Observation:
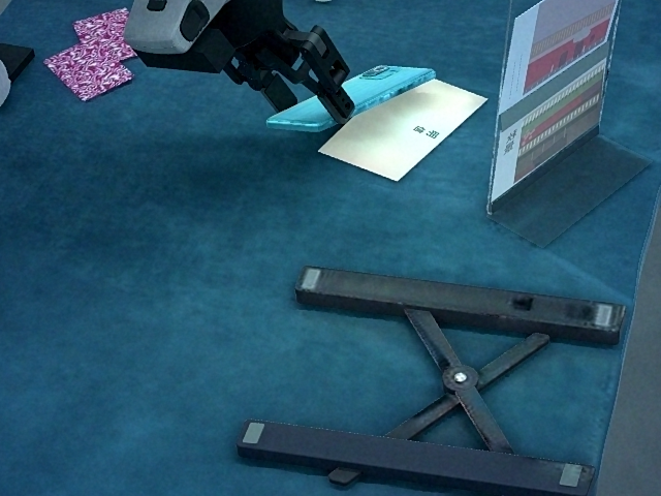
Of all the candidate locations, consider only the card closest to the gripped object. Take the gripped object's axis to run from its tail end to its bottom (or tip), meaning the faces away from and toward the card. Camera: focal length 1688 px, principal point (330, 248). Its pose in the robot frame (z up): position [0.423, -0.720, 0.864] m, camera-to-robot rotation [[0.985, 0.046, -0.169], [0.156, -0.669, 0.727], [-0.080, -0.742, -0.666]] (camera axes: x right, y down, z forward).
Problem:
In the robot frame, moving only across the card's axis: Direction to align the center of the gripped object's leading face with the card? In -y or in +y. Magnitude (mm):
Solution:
6 mm +y
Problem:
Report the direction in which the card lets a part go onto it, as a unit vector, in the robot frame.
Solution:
[0.00, 0.00, -1.00]
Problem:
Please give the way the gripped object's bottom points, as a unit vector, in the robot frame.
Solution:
[0.16, -0.33, -0.93]
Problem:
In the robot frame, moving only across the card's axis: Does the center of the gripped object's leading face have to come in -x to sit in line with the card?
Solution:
no
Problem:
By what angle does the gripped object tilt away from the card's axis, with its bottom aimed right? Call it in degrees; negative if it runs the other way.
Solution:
5.3
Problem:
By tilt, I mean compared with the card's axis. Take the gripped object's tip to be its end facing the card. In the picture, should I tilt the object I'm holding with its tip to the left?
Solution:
Yes
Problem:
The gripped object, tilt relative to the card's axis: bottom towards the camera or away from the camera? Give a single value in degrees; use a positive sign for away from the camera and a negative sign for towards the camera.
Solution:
-20.7
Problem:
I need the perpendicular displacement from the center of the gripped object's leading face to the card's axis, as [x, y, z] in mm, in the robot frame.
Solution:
[42.2, 5.9, 0.0]
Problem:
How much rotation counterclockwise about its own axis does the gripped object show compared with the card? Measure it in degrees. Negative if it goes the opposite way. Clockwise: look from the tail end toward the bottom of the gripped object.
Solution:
-4.1
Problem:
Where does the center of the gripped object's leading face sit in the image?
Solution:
(353, 101)
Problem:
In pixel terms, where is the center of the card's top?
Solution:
(402, 123)
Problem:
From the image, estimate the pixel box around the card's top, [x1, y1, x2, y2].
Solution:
[313, 67, 489, 184]
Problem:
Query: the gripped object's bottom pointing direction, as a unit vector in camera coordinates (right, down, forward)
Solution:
[0.18, 0.92, 0.35]
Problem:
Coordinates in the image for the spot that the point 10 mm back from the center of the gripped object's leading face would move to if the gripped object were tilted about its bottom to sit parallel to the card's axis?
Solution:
(352, 93)
